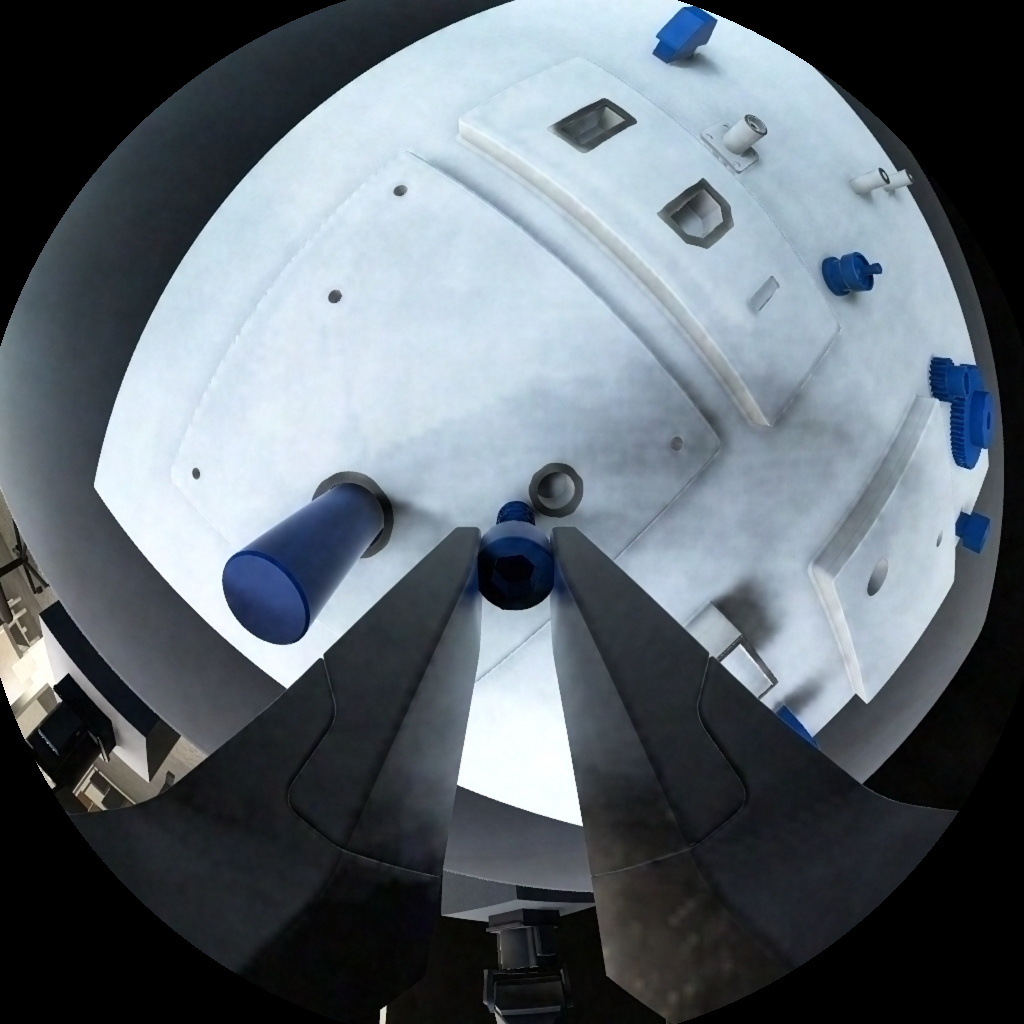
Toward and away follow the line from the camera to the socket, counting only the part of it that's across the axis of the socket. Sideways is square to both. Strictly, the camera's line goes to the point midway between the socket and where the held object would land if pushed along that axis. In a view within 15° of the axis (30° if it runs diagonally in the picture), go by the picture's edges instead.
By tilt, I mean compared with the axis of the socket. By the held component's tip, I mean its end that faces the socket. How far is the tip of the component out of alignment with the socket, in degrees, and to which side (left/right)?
4 degrees, right

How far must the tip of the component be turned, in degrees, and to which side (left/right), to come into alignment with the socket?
4 degrees, left

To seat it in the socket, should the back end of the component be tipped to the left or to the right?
right

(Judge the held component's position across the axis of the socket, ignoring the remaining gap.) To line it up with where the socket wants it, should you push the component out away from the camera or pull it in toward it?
Pull in

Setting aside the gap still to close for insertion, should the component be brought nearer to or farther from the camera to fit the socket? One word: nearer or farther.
nearer

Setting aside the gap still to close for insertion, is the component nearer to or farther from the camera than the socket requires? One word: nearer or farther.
farther

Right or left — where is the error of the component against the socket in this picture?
Left

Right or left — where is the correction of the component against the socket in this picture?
Right

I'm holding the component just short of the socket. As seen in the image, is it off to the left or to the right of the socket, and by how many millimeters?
To the left, 10.9 mm
